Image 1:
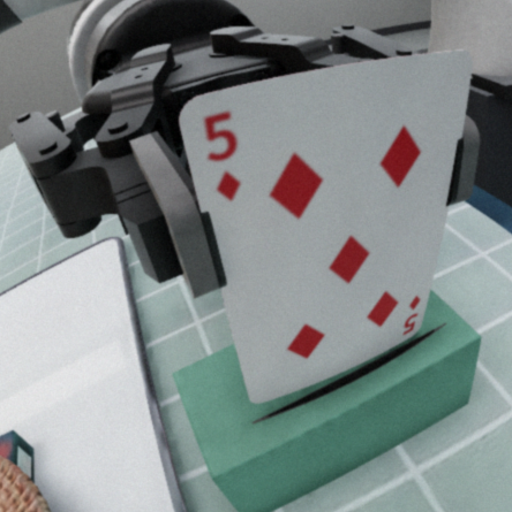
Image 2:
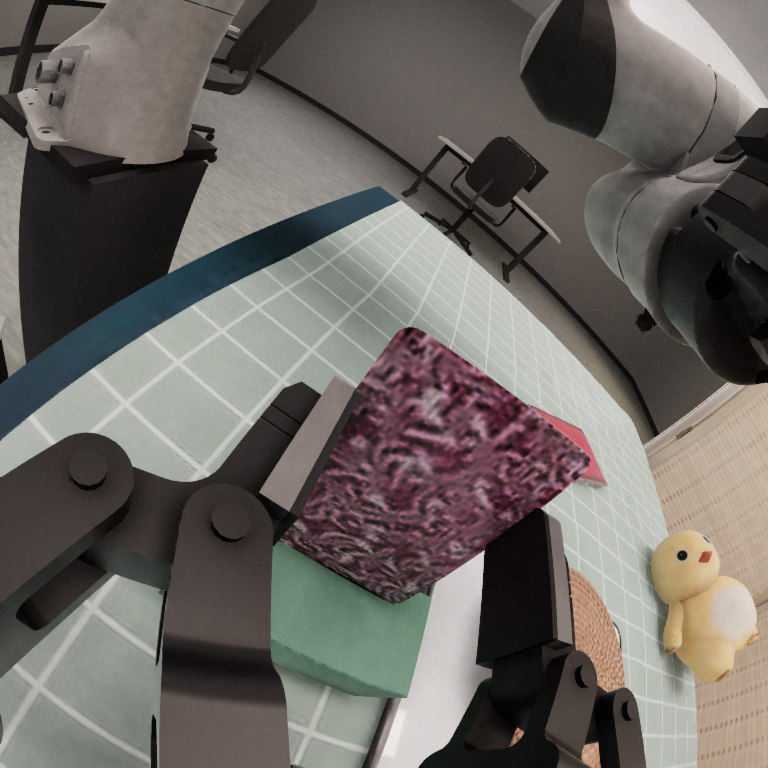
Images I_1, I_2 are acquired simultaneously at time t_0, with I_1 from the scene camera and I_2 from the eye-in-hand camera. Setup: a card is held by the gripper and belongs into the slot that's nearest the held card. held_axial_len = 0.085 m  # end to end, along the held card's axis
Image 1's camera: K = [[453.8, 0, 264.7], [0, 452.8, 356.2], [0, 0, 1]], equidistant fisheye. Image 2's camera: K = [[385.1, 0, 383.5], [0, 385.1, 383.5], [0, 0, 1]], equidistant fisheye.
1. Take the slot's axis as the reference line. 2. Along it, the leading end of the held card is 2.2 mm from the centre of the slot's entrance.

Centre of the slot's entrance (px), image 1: [358, 374]
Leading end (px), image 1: [342, 369]
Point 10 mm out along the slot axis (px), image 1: [355, 351]
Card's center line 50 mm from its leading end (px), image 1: [349, 231]
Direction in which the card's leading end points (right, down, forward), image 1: [0.10, 0.57, 0.81]
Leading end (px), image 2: [329, 569]
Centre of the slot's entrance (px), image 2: [320, 559]
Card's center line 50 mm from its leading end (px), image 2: [417, 491]
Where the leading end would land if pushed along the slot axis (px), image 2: [326, 570]
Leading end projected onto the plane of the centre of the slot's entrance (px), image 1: [342, 373]

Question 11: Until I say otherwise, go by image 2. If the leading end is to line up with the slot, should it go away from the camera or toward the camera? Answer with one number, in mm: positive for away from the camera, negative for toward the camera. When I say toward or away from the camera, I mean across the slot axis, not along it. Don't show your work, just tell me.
-0.1

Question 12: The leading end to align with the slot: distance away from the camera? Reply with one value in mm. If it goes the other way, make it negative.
-0.1

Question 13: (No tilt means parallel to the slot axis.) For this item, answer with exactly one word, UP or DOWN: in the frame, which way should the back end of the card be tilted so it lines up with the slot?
DOWN

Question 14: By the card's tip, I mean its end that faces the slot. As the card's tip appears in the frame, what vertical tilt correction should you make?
Tip tilted up

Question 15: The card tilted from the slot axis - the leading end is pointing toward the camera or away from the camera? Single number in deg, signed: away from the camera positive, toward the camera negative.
-4

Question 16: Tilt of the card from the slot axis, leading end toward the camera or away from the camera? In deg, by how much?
Toward, 4 degrees
